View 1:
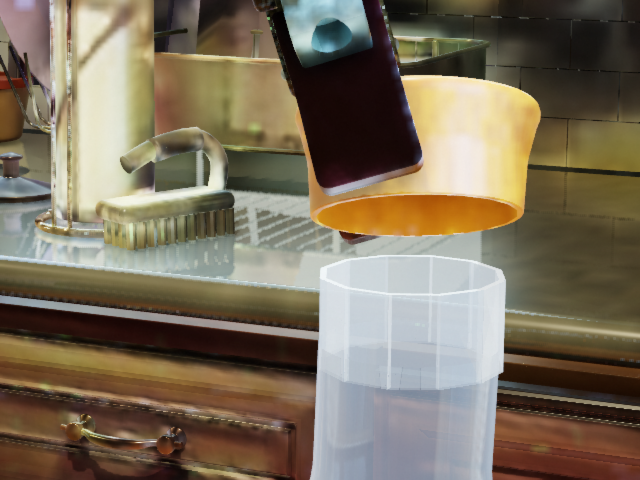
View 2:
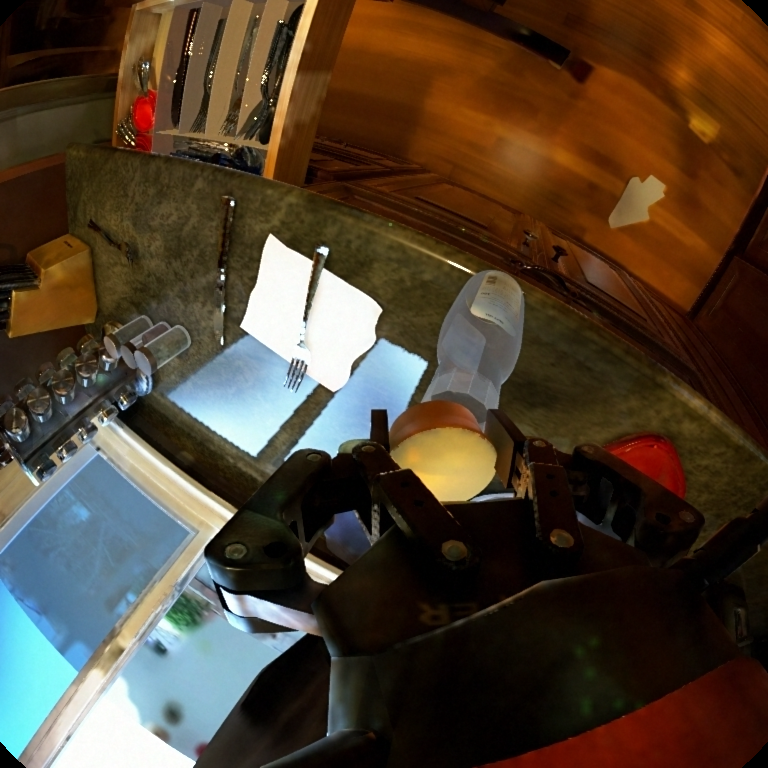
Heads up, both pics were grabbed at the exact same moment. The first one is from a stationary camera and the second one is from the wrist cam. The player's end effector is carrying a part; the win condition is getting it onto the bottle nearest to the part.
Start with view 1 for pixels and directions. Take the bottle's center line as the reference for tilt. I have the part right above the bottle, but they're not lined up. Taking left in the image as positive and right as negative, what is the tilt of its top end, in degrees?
2°
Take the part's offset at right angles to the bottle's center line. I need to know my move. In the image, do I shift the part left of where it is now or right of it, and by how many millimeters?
Left of it, 1.2 mm
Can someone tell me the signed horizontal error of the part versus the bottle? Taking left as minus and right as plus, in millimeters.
+1.2 mm
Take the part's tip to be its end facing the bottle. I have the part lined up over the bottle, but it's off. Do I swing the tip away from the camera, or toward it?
Away from the camera.
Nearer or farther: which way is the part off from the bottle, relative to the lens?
Nearer
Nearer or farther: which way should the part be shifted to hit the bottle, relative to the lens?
Farther
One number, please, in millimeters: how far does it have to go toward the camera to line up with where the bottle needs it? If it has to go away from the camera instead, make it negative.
-7.7 mm
